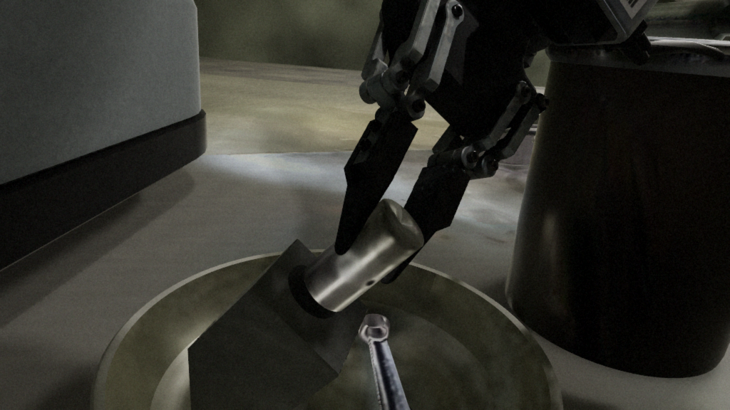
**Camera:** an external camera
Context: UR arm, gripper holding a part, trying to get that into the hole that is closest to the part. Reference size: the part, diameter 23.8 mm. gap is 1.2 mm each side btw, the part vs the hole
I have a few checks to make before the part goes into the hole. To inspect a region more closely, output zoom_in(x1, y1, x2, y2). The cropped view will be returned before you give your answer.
zoom_in(250, 170, 440, 360)
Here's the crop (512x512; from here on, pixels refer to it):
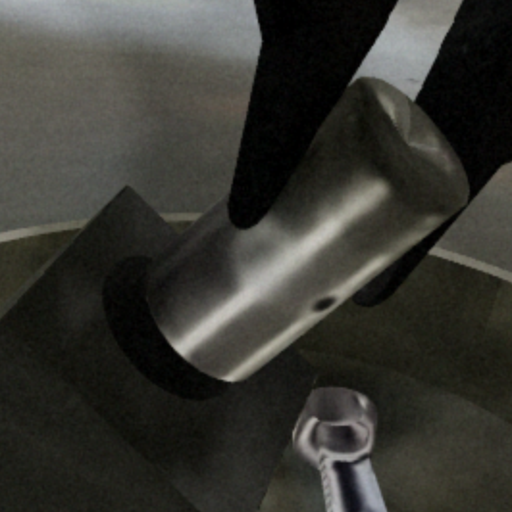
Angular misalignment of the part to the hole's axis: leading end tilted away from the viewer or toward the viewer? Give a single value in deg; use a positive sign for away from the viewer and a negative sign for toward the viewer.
-5
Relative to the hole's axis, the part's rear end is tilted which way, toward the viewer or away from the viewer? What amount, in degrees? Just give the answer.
Away, 5°
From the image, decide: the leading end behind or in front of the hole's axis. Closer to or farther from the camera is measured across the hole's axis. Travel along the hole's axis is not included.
Behind
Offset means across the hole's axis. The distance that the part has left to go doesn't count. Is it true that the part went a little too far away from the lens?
Yes
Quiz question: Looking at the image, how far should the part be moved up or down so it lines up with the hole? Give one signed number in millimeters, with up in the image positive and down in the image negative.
+2.0 mm
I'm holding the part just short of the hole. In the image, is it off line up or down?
down
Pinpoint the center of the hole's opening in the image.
(171, 325)
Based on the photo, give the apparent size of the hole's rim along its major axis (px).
169 px
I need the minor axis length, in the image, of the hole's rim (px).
102 px
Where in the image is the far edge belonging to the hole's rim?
(207, 294)
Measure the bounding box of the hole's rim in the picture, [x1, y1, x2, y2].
[102, 255, 236, 401]
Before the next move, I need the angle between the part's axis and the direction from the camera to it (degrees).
60°
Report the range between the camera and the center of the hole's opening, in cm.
19.8 cm
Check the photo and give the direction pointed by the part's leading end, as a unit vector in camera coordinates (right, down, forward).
[-0.70, 0.63, 0.34]
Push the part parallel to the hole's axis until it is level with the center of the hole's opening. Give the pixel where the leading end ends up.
(186, 329)
